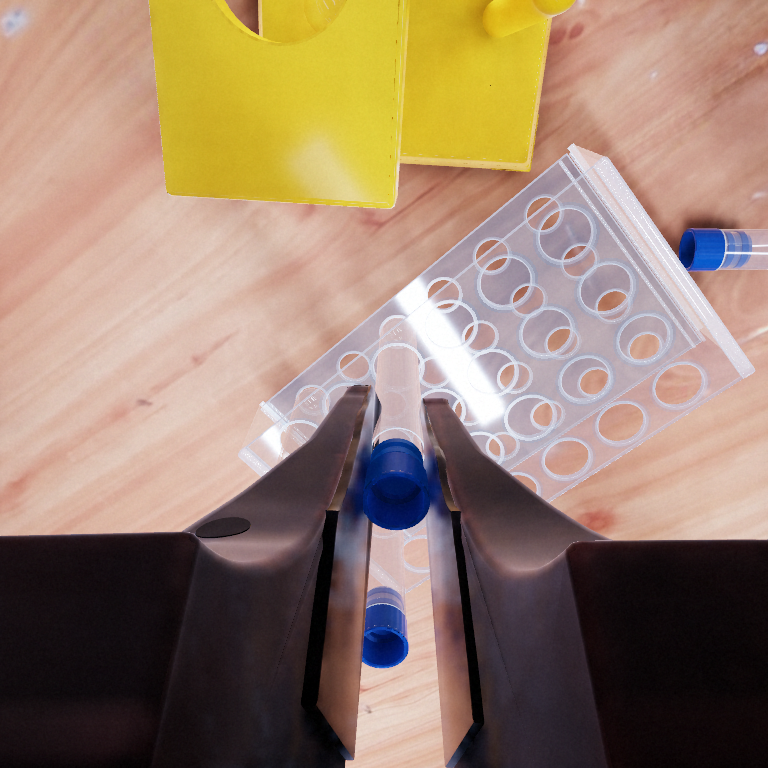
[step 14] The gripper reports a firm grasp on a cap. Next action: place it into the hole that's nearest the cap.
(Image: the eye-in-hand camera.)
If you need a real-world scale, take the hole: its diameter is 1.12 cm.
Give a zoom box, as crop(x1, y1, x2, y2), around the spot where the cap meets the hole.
crop(330, 390, 460, 520)
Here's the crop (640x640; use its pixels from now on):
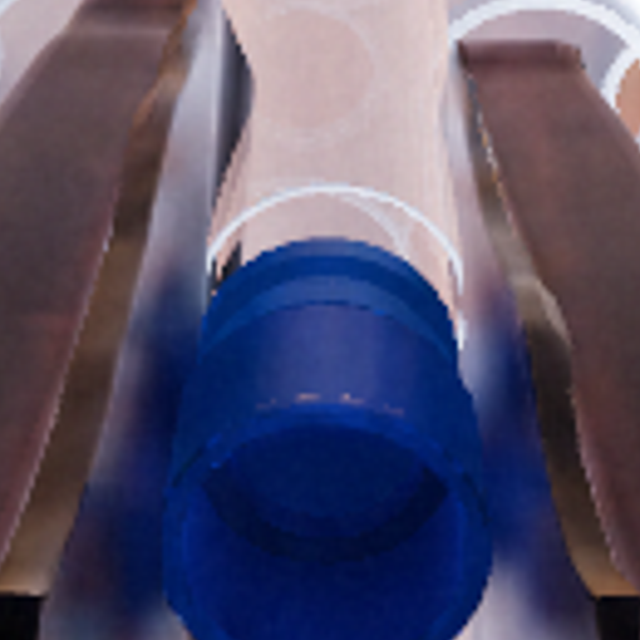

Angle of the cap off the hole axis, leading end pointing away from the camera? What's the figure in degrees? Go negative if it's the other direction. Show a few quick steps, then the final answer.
If it were straight, the cap would be seen about 32° from end-on
It's seen about 30° from end-on
Its back end leans 32 - 30 = 2° closer to the camera, so its leading end points farther from the camera
Answer: 2

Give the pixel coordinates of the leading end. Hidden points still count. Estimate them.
(328, 334)

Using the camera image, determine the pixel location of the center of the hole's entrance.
(331, 305)

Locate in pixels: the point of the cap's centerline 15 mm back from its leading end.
(323, 528)

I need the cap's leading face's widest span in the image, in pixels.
255 px

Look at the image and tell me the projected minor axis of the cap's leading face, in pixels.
222 px

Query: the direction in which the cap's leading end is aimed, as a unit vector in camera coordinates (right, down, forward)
[0.03, -0.39, 0.92]

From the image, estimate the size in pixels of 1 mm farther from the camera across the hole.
19.4

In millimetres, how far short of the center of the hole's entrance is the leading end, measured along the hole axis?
3.3 mm

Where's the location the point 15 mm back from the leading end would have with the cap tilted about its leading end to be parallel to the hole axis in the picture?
(324, 544)

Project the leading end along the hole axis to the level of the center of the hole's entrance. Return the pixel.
(329, 293)

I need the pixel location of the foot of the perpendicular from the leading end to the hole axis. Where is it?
(331, 346)

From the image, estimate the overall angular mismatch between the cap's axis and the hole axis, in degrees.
3°
